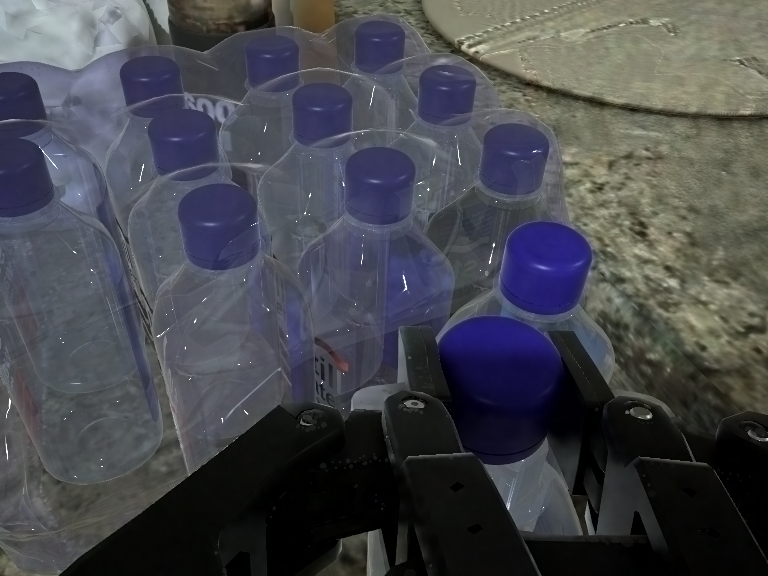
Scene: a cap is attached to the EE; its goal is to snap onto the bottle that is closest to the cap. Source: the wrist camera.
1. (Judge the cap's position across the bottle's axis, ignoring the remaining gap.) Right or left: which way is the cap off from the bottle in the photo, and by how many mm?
Left, 4.8 mm
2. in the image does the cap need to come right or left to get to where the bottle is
right
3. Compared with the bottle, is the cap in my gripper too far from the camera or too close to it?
It's too close to the camera.
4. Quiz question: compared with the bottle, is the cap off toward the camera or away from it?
Toward it
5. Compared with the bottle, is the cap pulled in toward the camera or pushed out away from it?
Pulled in
